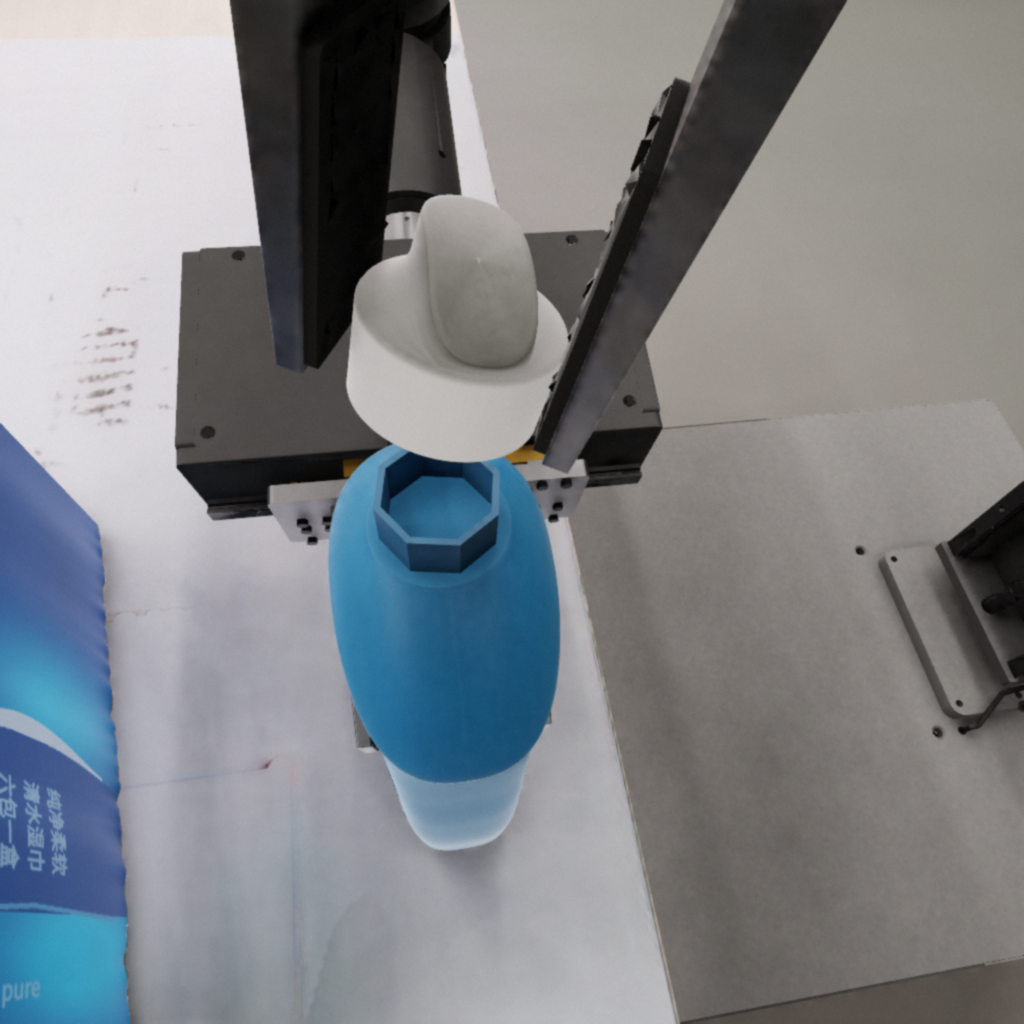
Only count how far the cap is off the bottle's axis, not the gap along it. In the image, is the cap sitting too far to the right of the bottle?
Yes
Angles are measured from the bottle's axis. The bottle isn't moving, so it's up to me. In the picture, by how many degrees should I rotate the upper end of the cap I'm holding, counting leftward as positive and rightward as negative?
12.8°
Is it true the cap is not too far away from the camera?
Yes
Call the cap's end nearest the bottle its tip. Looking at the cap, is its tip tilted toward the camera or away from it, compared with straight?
toward
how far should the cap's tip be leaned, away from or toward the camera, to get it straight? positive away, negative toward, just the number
+12.0°
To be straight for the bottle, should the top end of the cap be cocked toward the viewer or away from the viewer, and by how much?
Toward the viewer, 12.0°
